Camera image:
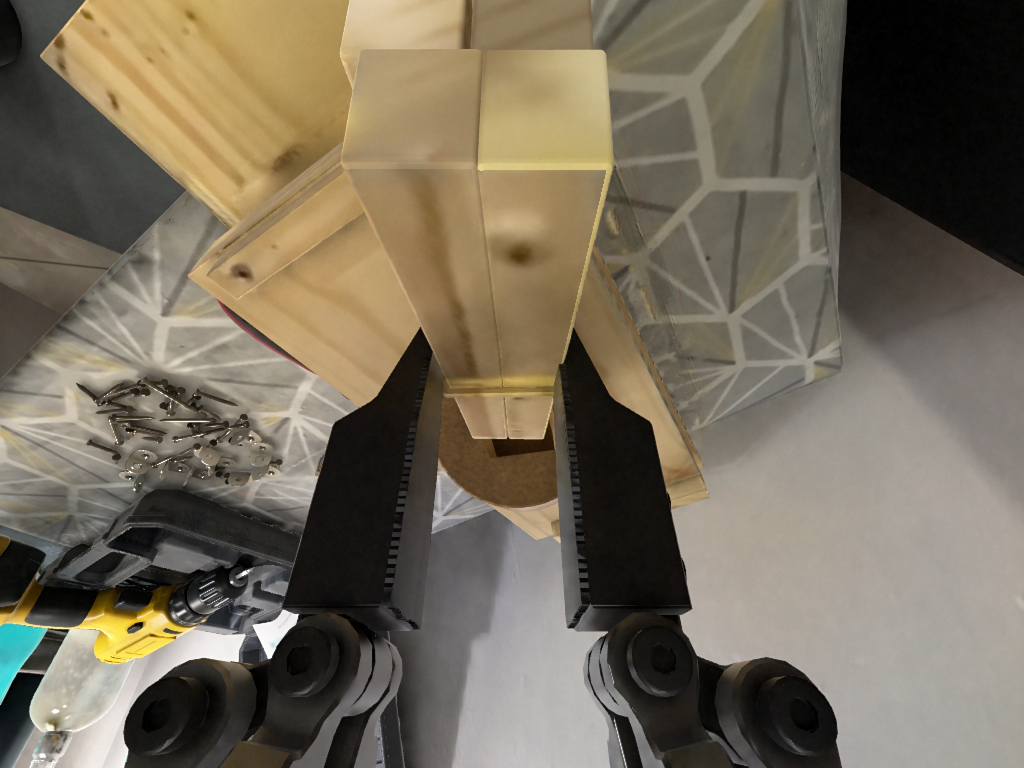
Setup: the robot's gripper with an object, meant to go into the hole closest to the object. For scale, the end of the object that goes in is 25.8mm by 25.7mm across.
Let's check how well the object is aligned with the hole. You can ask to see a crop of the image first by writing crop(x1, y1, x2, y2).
crop(360, 200, 670, 510)
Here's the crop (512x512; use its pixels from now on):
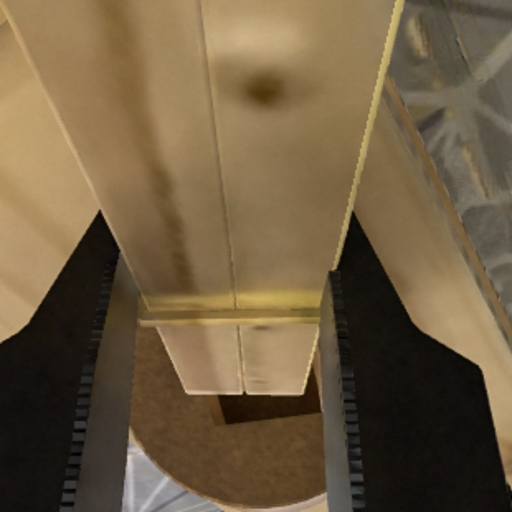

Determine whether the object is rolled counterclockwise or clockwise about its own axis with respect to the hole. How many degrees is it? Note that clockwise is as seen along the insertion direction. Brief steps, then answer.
Across its leading end, its midline runs from [176, 331] to [303, 333]
Matched to the hole, that would run from [176, 339] to [302, 325]
So it's rolled about 7° clockwise
Answer: clockwise, 7°

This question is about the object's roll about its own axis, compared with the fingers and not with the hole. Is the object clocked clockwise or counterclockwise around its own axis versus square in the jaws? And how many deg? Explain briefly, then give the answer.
Across its leading end, its midline runs from [176, 331] to [303, 333]
Square in the fingers, that would run from [176, 332] to [303, 332]
So it's rolled about 1° clockwise
Answer: clockwise, 1°

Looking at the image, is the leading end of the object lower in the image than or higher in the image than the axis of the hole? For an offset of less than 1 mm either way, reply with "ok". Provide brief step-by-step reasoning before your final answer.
Leading end at [239, 332], hole at [257, 358]
Gap along the axis ≈ 15.6 mm
Pushed straight in, it lands at [246, 351]
Its miss has a component of 7.5 px toward the top of the picture
Scale that way ≈ 4.37 px/mm
Offset = 7.5 / 4.37 = 1.7 mm
Answer: higher

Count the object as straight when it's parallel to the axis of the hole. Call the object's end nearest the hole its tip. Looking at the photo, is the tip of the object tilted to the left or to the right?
To the left.

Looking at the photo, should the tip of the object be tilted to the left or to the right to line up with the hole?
To the right.

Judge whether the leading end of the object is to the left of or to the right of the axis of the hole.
left

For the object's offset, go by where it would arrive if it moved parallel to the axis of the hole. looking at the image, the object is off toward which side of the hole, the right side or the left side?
the left side

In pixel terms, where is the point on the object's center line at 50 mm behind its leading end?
[230, 231]

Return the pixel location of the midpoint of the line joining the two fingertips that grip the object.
[228, 183]

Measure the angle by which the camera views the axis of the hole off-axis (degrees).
14°

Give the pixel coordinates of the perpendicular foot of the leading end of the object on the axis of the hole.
[252, 340]
